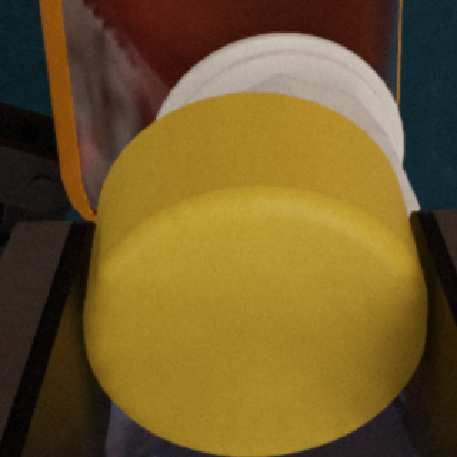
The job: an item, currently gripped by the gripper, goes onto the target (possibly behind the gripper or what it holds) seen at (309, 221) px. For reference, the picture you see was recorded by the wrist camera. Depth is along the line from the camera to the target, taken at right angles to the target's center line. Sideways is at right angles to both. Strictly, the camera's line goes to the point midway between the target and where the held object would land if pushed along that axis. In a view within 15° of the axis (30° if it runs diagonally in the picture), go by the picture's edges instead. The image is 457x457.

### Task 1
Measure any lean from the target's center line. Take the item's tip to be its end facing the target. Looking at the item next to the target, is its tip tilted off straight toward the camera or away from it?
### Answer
Its tip is tilted off toward the camera.
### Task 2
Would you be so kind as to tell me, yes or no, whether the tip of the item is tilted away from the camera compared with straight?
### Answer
No
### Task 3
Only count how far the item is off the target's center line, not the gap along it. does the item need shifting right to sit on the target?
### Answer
yes
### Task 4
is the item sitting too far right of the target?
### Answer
no
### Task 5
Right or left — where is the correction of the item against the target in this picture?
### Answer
Right
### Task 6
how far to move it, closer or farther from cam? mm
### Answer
farther, 6.7 mm
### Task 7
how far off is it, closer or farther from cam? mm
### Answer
closer, 6.7 mm
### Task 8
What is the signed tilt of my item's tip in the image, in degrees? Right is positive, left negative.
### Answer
10°
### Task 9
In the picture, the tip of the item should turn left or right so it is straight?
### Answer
left
